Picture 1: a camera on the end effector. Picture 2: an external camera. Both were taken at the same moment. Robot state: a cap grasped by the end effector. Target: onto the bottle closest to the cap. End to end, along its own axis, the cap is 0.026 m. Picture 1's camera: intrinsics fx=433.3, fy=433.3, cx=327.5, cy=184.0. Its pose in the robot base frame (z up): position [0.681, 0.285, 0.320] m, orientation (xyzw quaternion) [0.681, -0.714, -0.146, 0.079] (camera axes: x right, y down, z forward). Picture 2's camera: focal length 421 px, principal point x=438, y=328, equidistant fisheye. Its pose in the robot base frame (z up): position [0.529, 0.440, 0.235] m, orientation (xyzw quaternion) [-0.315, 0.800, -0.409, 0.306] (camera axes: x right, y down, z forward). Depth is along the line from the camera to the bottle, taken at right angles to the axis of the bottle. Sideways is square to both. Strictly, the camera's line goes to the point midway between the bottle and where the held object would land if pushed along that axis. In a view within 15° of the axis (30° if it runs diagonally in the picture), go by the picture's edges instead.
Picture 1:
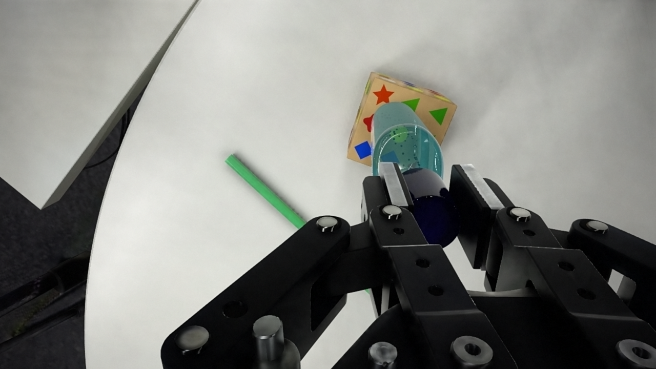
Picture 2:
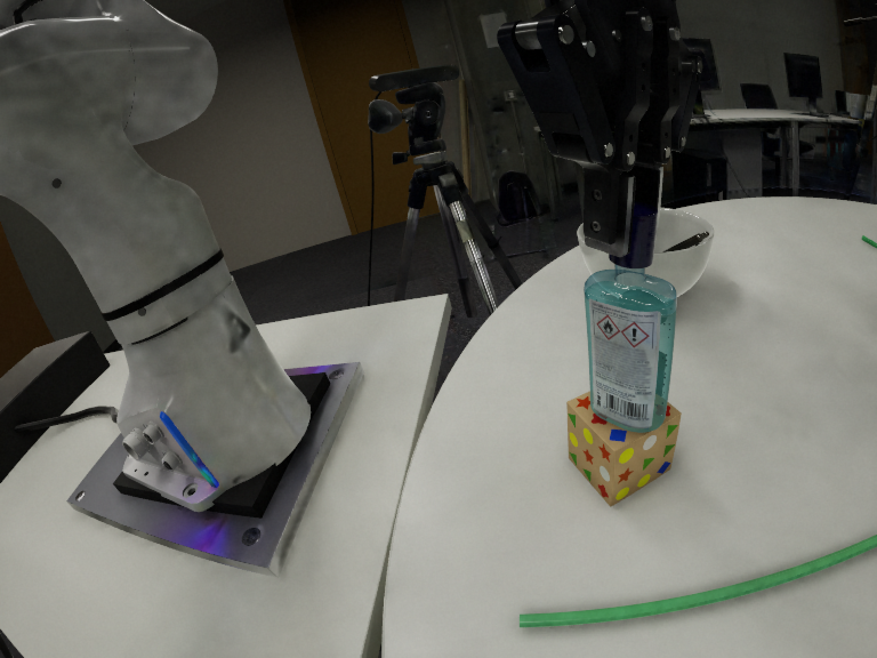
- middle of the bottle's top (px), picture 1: x=410, y=186
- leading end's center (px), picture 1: x=417, y=192
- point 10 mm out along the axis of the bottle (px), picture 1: x=412, y=194
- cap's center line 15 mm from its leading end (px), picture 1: x=423, y=210
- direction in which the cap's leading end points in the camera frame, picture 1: [0.04, -0.42, 0.91]
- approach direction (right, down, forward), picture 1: [0.09, -0.32, 0.94]
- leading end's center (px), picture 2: x=631, y=259
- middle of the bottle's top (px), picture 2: x=630, y=278
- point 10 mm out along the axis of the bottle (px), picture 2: x=629, y=259
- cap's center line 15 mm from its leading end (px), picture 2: x=633, y=230
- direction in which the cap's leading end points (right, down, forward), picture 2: [0.13, 0.83, 0.54]
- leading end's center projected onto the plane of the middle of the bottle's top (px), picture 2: x=631, y=276
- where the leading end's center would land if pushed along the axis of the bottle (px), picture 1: x=414, y=185
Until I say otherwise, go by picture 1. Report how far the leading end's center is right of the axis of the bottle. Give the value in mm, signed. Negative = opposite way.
2.0
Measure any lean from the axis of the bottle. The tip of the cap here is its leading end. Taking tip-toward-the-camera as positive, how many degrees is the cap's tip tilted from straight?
6.7 degrees
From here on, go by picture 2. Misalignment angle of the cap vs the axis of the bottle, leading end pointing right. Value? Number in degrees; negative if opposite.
-6.6
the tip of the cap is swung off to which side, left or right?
left
